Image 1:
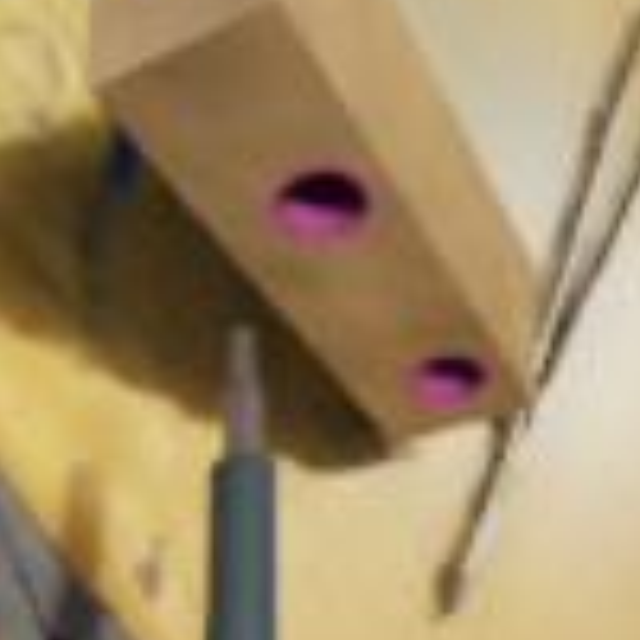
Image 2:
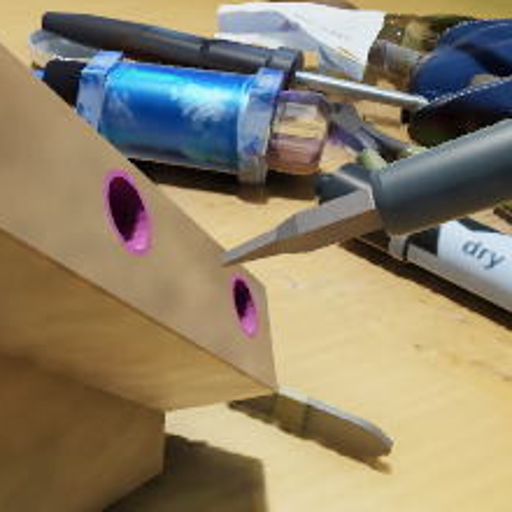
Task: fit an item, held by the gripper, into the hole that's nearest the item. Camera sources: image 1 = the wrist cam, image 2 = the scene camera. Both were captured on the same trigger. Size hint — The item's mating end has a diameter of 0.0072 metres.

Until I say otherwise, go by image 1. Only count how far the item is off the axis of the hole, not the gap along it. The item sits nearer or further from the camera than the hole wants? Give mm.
Further, 5.6 mm.
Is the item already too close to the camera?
No
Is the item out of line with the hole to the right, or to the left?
left
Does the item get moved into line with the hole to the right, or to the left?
right
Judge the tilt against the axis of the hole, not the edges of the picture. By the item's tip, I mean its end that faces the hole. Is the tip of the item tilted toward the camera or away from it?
away
